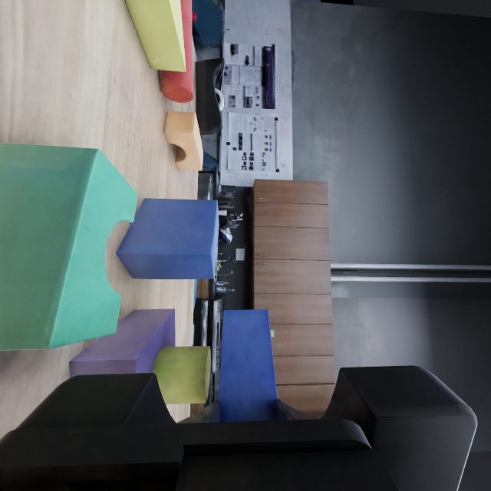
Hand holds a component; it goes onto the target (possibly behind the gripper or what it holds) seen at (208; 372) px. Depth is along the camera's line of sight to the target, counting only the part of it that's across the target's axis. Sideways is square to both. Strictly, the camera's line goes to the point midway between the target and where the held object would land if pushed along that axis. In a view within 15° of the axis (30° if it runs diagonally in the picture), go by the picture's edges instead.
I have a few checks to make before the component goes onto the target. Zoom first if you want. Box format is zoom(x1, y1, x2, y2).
zoom(180, 300, 360, 480)
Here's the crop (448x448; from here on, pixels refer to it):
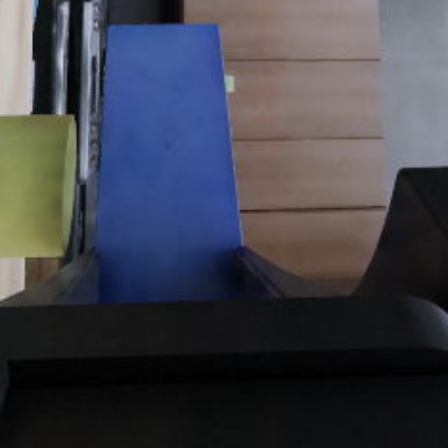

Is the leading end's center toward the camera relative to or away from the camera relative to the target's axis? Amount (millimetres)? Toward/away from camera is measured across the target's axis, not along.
Can't tell exactly from this view: probably between 3.0 mm toward and 22.0 mm away. A closer look or another angle would help.

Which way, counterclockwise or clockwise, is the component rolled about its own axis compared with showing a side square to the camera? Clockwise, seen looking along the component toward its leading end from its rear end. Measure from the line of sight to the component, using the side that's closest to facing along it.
Clockwise

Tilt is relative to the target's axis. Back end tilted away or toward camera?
toward

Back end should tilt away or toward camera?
away
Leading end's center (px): (110, 184)
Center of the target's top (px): (70, 180)
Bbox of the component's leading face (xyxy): [88, 21, 121, 346]
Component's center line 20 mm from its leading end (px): (171, 183)
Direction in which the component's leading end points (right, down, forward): [-1.00, 0.02, -0.01]
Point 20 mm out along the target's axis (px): (132, 178)
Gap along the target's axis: 12.7 mm
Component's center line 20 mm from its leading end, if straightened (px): (171, 183)
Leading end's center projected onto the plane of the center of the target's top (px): (71, 185)
